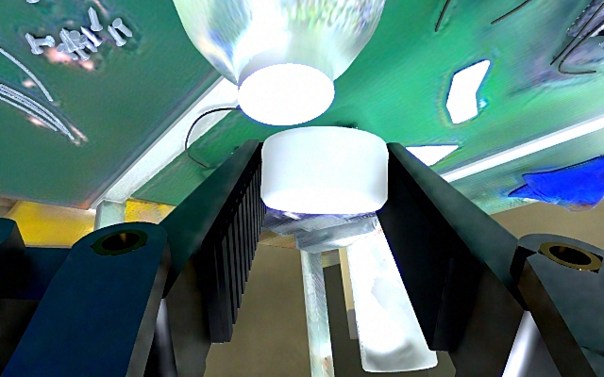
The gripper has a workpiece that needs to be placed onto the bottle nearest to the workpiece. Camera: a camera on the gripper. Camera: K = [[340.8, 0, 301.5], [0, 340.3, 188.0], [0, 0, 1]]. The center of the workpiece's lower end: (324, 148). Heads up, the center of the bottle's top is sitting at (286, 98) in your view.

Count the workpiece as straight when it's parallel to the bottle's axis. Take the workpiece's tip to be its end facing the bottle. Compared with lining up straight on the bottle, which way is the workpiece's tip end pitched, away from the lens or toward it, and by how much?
Toward the lens, 11°

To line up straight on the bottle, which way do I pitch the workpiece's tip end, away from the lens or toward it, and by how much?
Away from the lens, 11°

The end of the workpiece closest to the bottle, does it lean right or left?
It leans right.

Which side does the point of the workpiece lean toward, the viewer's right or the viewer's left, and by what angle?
The viewer's right, 8°
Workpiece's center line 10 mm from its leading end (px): (323, 182)
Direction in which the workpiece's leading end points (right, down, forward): [0.03, -0.98, 0.19]
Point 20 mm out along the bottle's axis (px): (291, 154)

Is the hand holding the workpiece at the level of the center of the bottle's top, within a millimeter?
No
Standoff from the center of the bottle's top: 19.4 mm
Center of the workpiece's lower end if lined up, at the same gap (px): (291, 152)
